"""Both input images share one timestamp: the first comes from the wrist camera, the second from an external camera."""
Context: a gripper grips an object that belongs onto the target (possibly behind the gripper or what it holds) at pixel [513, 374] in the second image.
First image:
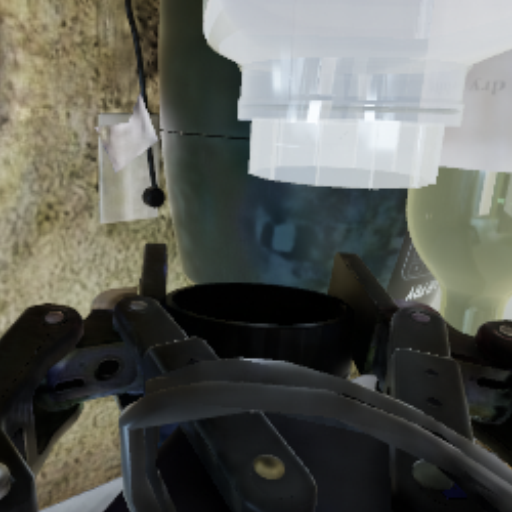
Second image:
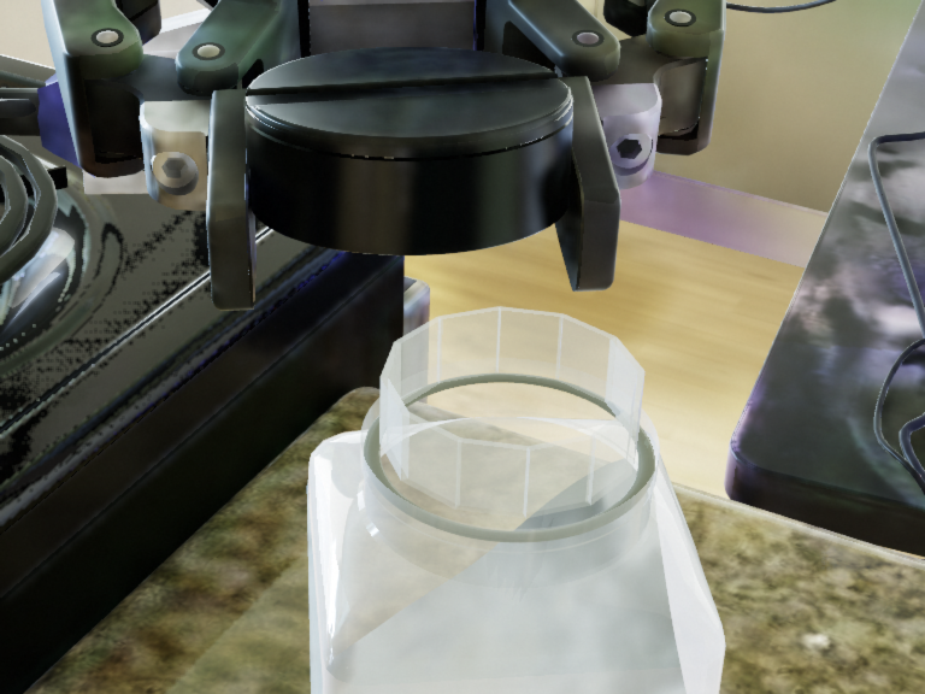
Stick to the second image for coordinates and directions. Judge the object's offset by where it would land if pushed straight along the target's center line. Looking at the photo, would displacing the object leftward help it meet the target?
No

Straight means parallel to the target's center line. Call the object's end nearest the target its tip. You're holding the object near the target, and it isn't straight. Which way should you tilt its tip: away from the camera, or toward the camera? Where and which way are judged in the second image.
away

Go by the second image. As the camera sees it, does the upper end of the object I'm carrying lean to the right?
No

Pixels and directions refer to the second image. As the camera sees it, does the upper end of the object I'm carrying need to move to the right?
Yes

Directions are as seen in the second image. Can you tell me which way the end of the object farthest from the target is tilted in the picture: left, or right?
Left

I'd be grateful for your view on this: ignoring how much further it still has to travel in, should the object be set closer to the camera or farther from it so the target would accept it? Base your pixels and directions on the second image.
farther

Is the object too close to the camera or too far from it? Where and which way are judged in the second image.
Too close
